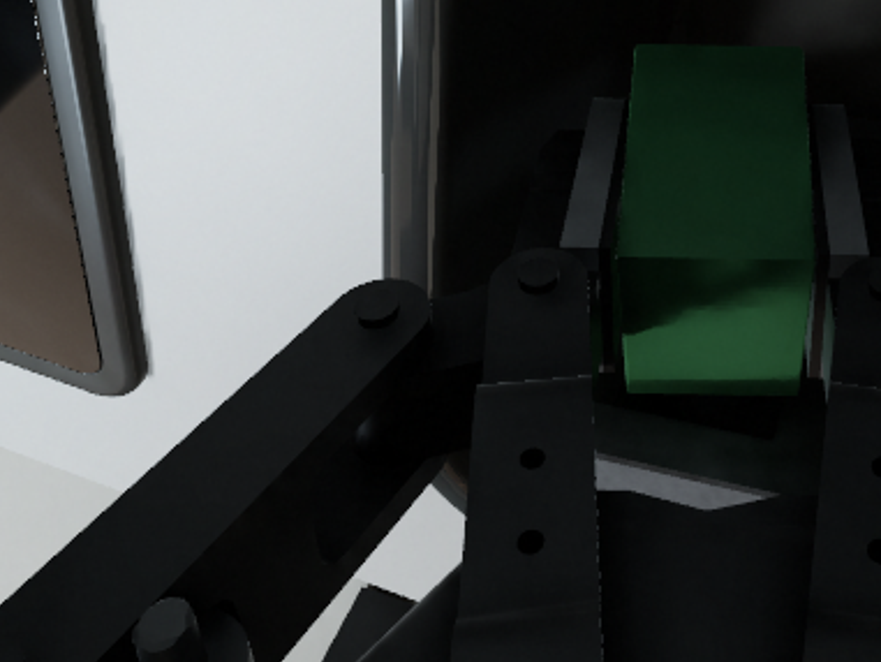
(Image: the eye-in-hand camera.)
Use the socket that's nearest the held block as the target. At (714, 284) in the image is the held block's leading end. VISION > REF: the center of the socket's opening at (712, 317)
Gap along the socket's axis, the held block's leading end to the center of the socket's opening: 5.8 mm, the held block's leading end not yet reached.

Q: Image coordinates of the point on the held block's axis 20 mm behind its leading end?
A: (716, 211)

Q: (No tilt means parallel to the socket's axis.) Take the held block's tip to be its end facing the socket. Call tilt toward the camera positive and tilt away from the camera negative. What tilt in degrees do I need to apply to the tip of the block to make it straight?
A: +12°

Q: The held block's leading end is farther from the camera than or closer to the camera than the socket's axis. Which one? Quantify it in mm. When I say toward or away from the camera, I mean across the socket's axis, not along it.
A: 1.9 mm farther

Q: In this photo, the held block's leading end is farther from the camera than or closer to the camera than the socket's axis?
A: farther

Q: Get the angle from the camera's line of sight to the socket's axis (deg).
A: 42

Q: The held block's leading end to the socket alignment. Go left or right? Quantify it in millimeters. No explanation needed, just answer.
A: 0.1 mm left

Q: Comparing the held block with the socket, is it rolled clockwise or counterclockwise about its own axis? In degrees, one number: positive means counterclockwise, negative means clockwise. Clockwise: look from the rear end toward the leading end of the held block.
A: 13

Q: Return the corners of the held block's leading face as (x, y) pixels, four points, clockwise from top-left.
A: (641, 186), (789, 189), (798, 397), (626, 394)

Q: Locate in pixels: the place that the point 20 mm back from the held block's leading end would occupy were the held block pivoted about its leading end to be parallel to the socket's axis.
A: (716, 191)

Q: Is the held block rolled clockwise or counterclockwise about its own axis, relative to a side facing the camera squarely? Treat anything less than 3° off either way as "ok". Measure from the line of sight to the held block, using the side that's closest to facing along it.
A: ok

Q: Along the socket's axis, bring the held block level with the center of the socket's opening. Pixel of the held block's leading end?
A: (713, 309)

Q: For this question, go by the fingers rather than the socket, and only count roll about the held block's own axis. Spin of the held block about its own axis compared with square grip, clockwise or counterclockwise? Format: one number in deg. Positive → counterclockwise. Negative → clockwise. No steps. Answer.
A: 1
